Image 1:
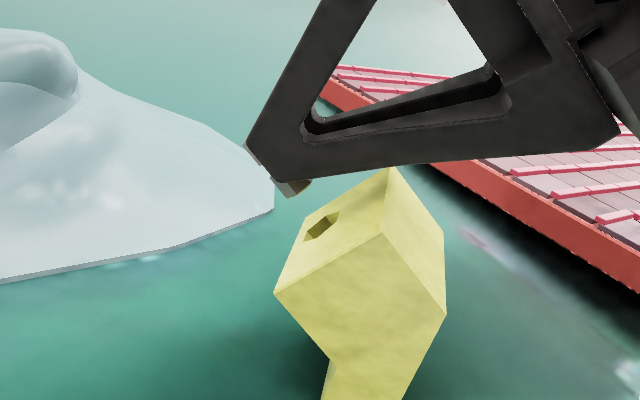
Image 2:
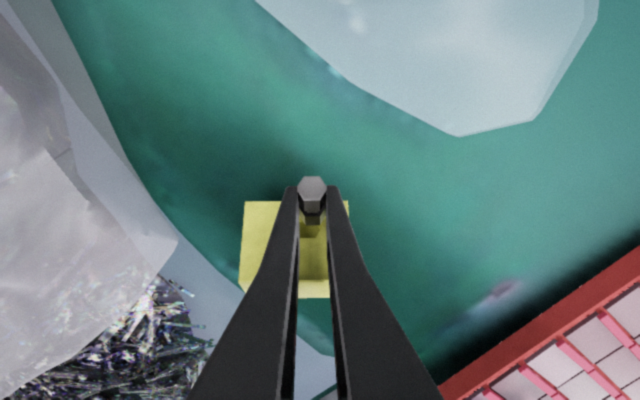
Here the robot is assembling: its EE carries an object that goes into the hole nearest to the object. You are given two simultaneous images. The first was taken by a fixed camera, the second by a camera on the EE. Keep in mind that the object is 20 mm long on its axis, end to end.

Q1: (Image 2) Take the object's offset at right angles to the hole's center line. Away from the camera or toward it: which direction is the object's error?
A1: Toward the camera.

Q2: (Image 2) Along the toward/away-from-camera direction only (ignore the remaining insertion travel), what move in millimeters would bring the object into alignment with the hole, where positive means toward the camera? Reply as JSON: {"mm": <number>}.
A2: {"mm": -1.7}

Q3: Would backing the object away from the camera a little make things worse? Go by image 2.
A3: No

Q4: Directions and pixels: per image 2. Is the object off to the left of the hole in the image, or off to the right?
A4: It's off to the right.
